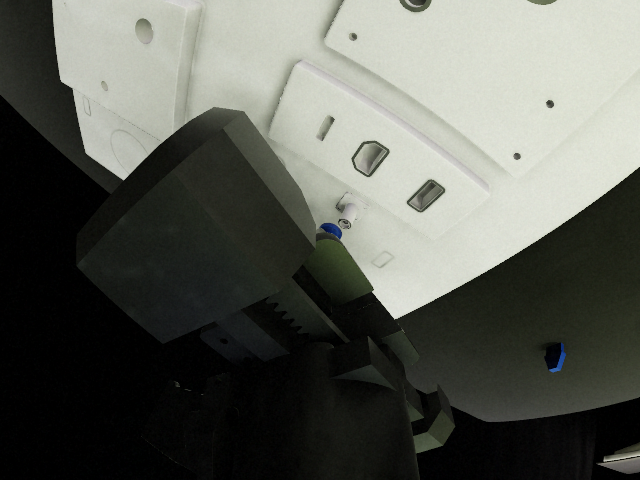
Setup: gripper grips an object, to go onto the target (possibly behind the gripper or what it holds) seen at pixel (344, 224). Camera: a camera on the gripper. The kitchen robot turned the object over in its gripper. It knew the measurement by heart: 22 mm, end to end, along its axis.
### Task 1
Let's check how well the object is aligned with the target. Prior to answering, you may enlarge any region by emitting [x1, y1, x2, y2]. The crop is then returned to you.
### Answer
[280, 200, 380, 300]
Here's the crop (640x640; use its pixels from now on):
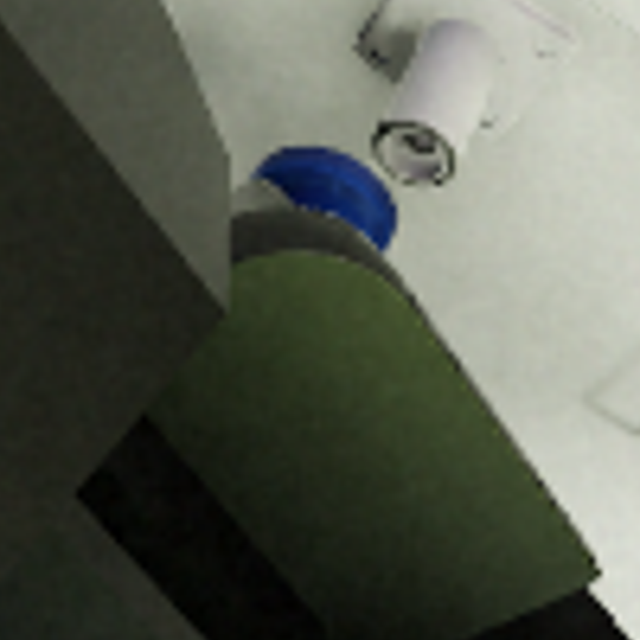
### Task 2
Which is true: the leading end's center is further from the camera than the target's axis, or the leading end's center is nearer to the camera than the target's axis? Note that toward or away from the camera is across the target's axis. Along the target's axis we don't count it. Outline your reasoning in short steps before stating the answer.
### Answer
Leading end at (325, 200), target at (413, 156)
Gap along the axis ≈ 5.7 mm
Pushed straight on, it lands at (346, 158)
Its miss has a component of 30.7 px further from the camera
Scale that way ≈ 6.91 px/mm
Offset = 30.7 / 6.91 = 4.4 mm
=> Further
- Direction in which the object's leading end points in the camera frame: [0.32, -0.68, 0.66]
